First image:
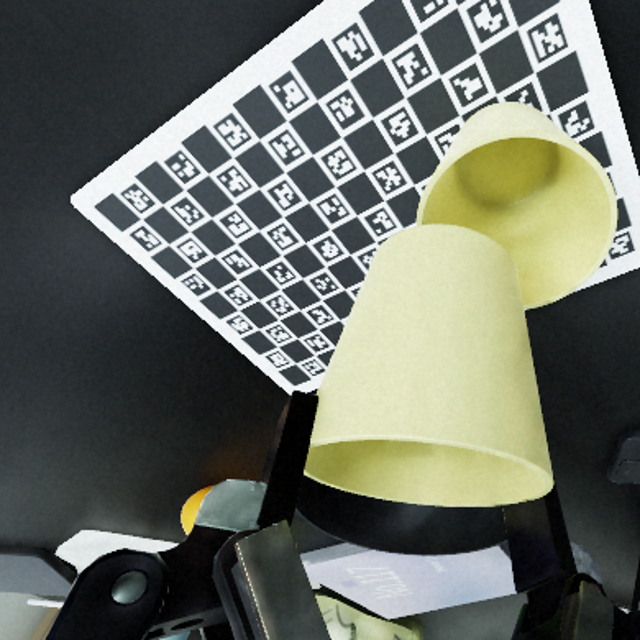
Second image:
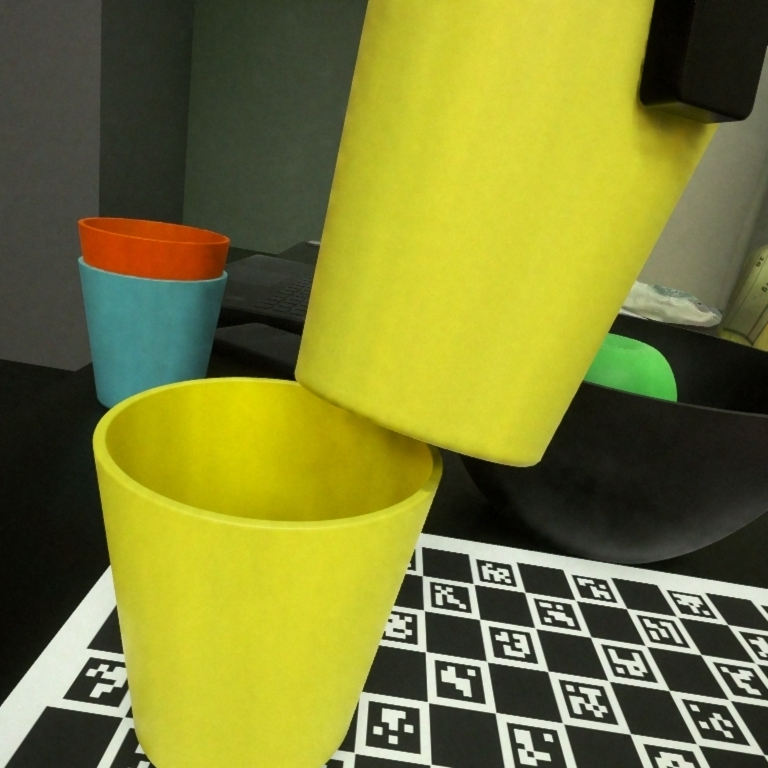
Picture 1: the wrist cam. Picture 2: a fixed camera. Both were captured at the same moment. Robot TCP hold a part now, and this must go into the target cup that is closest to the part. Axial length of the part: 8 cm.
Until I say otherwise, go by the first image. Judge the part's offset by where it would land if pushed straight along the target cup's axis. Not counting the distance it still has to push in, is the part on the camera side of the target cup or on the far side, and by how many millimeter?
On the far side, 13 mm.

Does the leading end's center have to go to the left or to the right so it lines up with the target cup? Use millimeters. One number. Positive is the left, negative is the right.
-28

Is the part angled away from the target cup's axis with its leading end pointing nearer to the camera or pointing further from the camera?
Nearer
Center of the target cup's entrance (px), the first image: [514, 233]
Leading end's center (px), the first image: [445, 274]
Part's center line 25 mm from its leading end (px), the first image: [439, 326]
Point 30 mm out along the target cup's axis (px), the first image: [519, 276]
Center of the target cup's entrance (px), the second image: [278, 434]
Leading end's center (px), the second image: [413, 421]
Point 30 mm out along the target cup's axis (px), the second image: [292, 308]
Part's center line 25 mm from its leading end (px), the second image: [450, 317]
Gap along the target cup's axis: 9 mm
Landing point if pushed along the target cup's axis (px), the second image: [406, 456]
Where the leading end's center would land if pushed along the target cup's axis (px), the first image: [446, 262]
